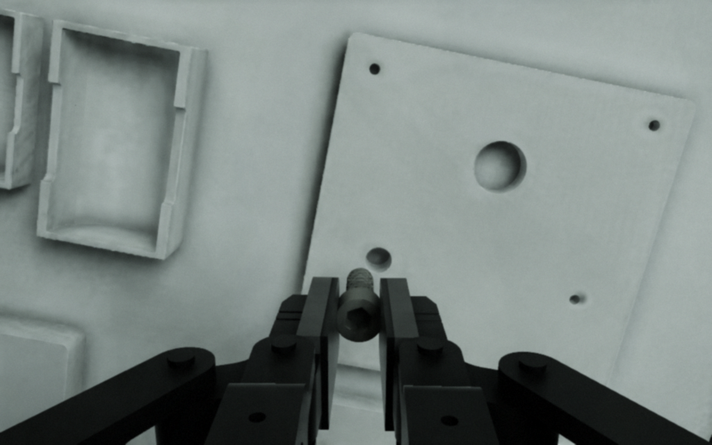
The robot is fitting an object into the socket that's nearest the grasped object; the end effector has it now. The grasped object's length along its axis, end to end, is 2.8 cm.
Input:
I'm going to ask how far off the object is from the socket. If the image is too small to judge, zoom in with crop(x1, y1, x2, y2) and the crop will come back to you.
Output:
crop(300, 230, 400, 330)
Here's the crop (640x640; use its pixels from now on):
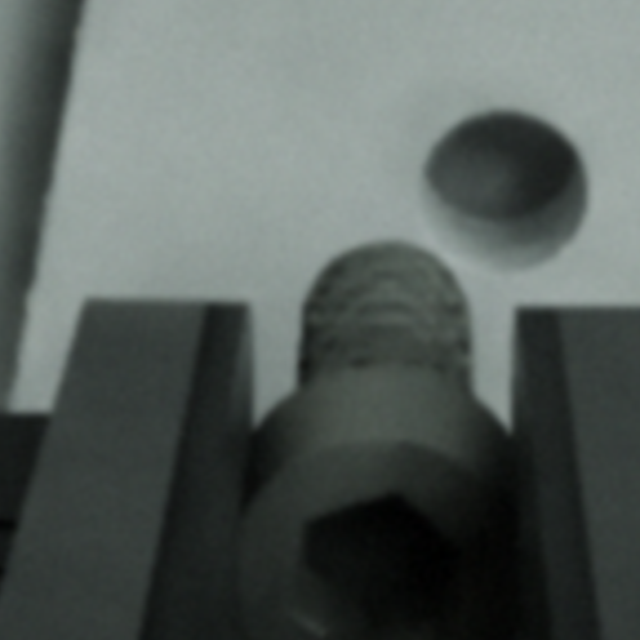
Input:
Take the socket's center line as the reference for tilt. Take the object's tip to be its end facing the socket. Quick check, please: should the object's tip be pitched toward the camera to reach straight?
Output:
No
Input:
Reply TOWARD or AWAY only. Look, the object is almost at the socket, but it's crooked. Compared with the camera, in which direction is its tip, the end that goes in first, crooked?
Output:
TOWARD
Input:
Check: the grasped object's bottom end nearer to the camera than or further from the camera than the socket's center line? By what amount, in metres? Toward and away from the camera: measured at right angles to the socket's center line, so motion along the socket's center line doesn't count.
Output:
Nearer, 0.0006 m
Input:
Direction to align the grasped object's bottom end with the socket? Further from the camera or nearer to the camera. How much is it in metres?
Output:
Further, 0.0006 m
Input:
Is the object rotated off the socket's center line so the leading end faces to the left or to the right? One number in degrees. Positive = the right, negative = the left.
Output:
+1
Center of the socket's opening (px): [503, 193]
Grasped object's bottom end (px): [387, 320]
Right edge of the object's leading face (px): [473, 317]
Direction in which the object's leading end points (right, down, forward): [0.02, -0.28, 0.96]
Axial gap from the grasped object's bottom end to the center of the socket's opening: 0.0213 m
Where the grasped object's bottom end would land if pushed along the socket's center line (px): [387, 189]
